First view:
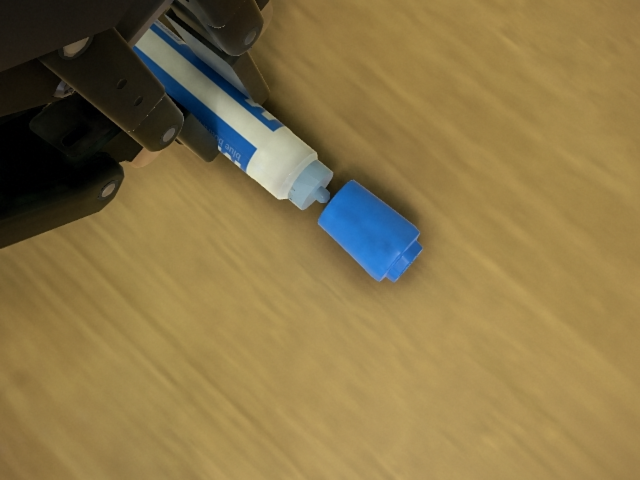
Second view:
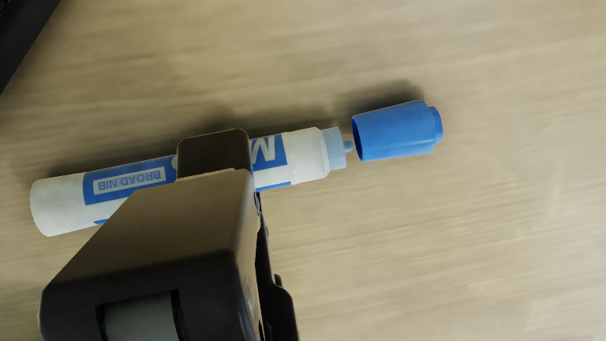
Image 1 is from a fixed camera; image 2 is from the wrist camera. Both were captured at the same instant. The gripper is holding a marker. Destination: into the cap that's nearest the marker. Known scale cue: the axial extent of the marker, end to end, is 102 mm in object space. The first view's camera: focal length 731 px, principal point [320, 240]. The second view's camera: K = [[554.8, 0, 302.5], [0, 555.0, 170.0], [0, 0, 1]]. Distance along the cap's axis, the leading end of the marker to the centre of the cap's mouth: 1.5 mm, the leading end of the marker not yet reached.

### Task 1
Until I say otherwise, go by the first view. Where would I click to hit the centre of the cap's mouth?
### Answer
[335, 201]
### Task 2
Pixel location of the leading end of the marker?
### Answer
[328, 200]
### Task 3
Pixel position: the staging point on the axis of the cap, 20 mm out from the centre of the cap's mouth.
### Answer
[281, 156]
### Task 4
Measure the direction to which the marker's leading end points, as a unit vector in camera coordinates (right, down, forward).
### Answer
[0.75, 0.64, -0.14]
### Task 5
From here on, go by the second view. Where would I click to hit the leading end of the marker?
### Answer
[353, 144]
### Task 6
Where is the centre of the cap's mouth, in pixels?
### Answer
[357, 139]
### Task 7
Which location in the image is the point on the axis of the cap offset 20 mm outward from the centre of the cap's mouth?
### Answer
[297, 151]
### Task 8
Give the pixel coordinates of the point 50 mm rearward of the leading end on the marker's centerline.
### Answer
[203, 174]
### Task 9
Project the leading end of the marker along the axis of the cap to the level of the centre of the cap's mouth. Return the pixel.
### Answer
[358, 143]
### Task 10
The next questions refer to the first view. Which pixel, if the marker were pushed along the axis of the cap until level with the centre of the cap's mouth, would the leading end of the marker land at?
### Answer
[332, 204]
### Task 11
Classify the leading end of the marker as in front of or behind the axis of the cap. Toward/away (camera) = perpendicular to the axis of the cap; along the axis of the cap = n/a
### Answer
in front
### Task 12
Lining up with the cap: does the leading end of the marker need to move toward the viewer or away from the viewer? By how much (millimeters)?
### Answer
away, 1 mm
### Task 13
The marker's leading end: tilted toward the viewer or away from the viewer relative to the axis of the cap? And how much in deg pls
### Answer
0 degrees
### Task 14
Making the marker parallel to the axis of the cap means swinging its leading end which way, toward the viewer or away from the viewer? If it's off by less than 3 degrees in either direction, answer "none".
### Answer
none
